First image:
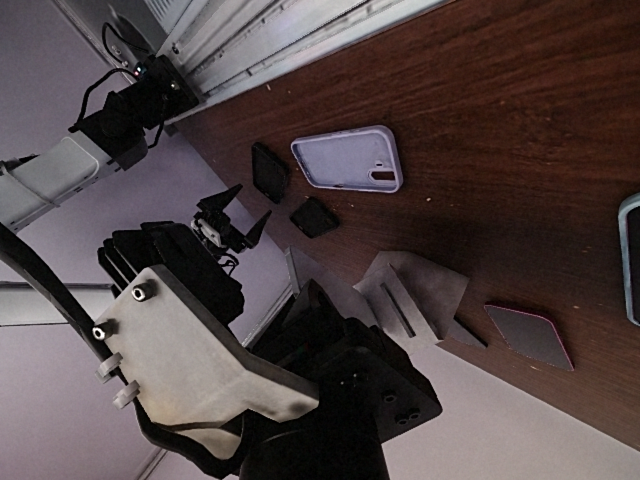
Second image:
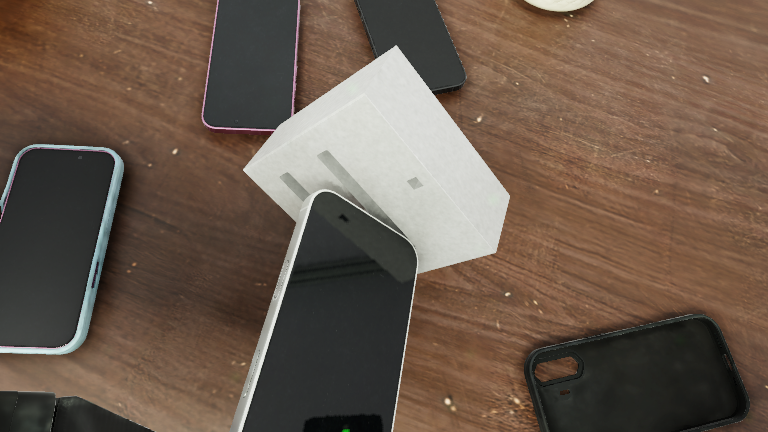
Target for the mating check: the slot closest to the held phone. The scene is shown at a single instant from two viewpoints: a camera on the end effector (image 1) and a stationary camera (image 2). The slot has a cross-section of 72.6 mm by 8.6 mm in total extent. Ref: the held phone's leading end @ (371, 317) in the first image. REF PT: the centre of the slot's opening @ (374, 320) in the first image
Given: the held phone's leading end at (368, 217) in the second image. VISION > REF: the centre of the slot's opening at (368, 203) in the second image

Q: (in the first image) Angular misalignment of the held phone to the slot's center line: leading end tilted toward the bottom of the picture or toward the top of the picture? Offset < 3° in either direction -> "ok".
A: Down
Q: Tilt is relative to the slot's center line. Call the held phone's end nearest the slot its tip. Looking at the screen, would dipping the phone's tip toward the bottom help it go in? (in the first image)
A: No
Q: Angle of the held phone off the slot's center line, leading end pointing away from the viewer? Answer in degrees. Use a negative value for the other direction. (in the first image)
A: -8
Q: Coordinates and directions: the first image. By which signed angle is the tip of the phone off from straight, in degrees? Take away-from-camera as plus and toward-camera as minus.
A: -8°
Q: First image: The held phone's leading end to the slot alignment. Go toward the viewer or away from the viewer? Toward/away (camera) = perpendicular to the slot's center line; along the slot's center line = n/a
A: Toward
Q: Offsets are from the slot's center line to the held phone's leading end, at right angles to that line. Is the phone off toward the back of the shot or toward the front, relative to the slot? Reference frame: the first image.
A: Toward the back
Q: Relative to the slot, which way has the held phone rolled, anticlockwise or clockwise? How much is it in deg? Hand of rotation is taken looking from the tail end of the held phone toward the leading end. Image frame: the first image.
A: 4° anticlockwise
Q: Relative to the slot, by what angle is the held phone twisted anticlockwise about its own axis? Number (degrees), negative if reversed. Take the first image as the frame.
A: 4
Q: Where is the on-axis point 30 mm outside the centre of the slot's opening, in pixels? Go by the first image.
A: (365, 318)
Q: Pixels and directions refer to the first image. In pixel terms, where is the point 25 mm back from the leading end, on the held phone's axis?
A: (361, 311)
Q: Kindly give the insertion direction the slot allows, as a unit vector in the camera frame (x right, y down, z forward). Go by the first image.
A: [0.55, 0.34, 0.76]
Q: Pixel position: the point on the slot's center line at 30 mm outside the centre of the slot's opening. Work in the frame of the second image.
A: (346, 244)
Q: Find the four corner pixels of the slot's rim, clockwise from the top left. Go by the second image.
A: (316, 155), (327, 149), (416, 246), (404, 250)
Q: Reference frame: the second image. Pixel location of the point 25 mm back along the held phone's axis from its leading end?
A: (358, 259)
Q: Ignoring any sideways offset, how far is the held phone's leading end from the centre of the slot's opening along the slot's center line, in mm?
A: 7 mm
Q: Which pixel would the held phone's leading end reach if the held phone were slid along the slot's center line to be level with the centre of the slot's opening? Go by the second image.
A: (373, 208)
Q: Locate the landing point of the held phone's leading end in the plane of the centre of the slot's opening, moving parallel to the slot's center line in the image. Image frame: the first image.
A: (373, 317)
